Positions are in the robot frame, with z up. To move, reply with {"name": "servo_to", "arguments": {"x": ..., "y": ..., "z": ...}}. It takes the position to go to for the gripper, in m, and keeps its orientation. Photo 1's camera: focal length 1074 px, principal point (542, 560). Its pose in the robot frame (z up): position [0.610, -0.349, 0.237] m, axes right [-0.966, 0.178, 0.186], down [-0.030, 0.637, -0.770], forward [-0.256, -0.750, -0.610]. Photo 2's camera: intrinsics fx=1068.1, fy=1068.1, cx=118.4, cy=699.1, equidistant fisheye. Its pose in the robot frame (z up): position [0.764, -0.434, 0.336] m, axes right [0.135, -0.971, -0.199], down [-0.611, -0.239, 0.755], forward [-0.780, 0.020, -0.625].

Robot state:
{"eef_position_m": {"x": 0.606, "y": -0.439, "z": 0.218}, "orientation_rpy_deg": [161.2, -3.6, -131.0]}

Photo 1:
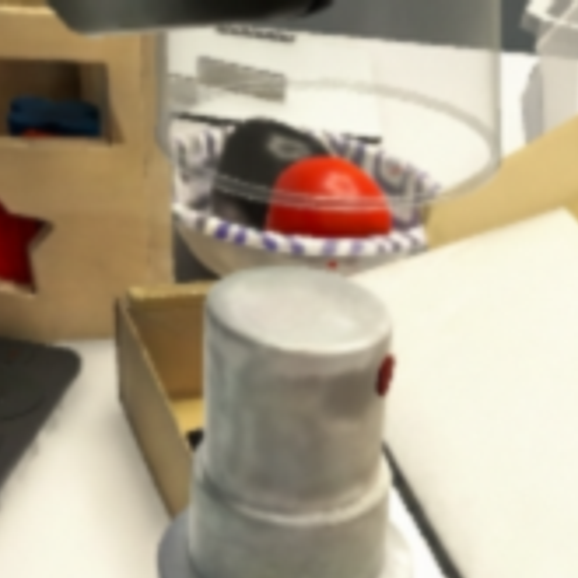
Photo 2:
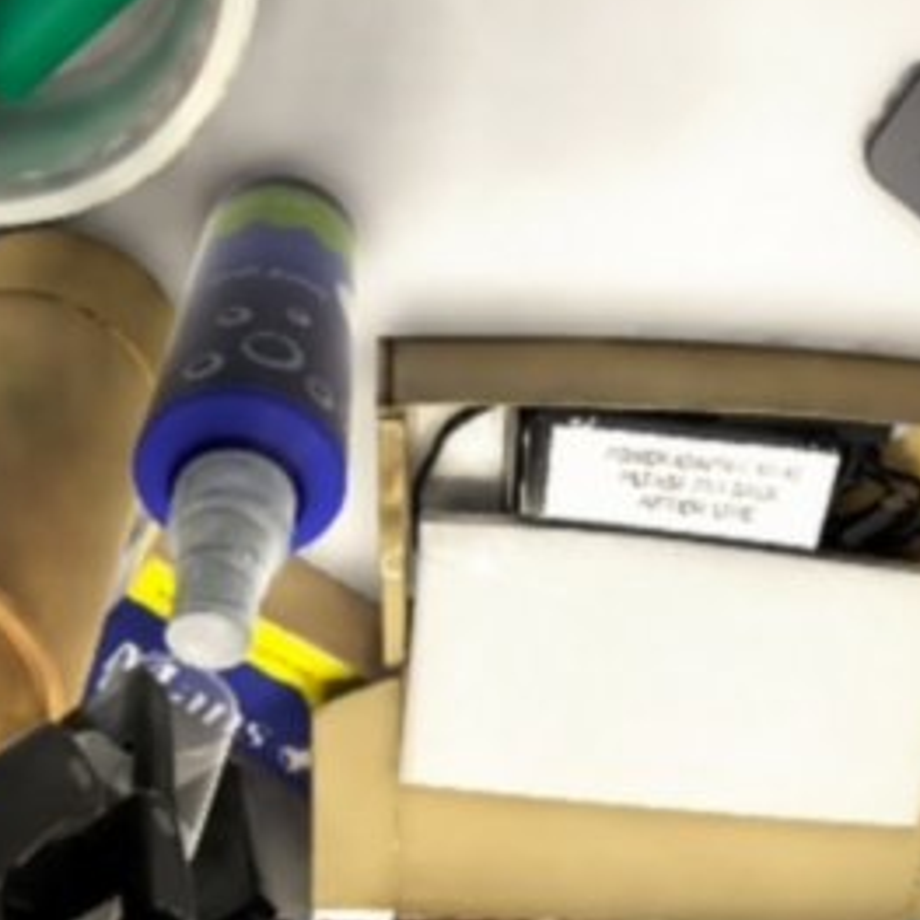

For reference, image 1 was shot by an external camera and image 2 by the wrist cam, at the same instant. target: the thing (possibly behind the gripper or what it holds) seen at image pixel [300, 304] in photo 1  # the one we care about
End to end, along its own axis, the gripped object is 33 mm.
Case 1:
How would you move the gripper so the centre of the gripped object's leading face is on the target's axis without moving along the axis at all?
{"name": "servo_to", "arguments": {"x": 0.608, "y": -0.444, "z": 0.218}}
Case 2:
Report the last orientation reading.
[161.2, -3.6, -131.0]
